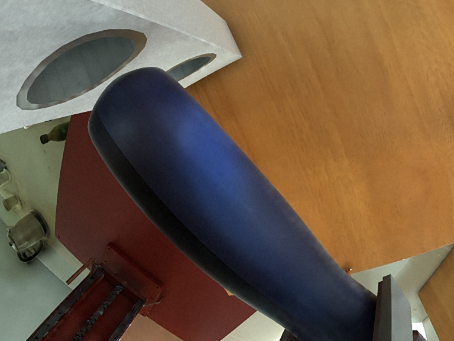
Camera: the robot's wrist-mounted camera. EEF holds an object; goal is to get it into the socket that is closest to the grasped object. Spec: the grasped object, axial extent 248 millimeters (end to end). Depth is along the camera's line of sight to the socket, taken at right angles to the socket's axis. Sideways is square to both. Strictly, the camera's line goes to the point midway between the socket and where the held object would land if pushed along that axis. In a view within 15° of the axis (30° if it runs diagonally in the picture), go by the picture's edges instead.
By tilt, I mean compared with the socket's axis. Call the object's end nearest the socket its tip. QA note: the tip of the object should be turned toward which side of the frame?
Right
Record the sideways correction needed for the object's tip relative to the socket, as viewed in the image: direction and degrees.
Right, 13°
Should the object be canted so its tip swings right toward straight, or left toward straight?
Right
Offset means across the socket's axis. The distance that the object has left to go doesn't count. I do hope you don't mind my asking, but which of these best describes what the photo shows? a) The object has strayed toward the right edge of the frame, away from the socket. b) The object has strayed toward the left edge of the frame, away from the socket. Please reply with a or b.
a
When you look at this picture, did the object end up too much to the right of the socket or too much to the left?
right
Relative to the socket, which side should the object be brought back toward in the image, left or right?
Left
